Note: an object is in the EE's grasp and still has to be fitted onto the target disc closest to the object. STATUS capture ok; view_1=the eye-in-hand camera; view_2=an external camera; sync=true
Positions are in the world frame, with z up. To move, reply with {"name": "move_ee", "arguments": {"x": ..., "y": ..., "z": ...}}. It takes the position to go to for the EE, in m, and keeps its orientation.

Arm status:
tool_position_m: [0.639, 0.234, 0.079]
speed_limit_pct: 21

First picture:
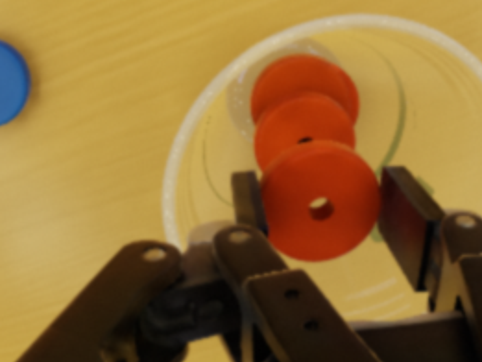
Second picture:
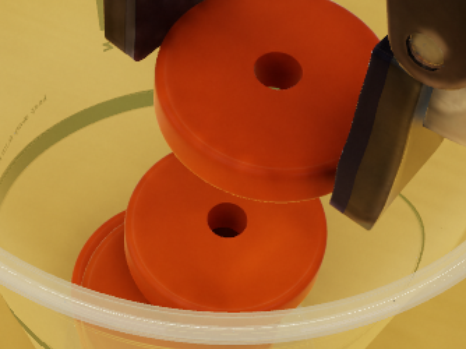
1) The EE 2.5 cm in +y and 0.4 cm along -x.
{"name": "move_ee", "arguments": {"x": 0.635, "y": 0.259, "z": 0.079}}
